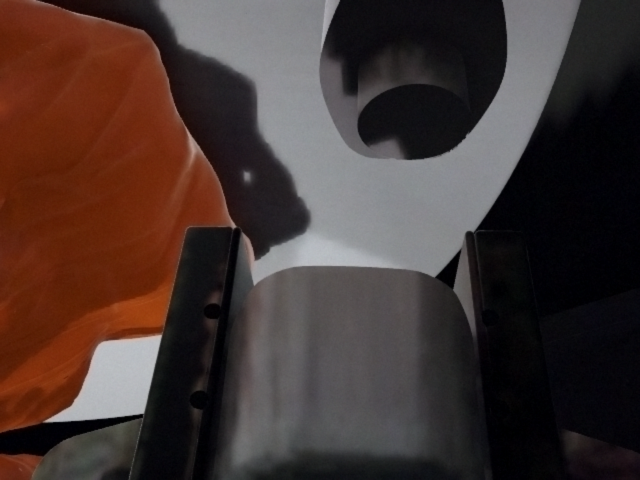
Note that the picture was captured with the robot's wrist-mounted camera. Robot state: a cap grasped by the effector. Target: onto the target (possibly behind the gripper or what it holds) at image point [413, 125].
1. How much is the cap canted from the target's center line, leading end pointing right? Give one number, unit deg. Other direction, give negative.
0
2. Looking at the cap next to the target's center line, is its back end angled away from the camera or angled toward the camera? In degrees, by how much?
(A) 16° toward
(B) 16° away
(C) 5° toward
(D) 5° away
C
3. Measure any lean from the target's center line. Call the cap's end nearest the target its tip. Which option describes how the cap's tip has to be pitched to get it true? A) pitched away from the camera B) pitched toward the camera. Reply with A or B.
B
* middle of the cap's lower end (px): [349, 368]
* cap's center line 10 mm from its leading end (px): [347, 444]
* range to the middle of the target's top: 11.0 cm
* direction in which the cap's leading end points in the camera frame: [0.04, -0.79, 0.61]
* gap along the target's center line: 41.5 mm
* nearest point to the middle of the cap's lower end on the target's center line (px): [423, 369]
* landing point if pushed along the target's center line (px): [354, 126]
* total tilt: 5°
